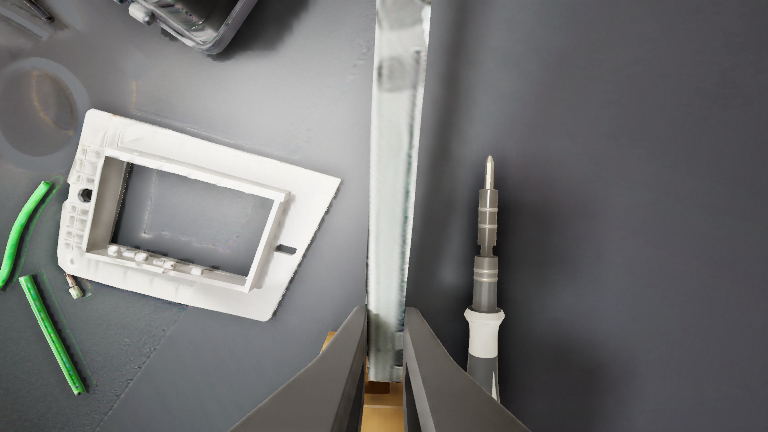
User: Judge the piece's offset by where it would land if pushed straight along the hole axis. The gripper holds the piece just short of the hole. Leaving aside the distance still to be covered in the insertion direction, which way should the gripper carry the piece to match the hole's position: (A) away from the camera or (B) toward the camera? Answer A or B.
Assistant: A

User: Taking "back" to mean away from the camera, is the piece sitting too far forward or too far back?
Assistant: too far forward

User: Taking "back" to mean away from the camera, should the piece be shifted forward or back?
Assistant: back

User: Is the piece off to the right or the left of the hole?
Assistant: It's off to the right.

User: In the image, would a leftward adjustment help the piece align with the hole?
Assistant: Yes

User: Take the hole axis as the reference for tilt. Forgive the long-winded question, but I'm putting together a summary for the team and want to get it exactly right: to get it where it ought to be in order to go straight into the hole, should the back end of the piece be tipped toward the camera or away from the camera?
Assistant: Away
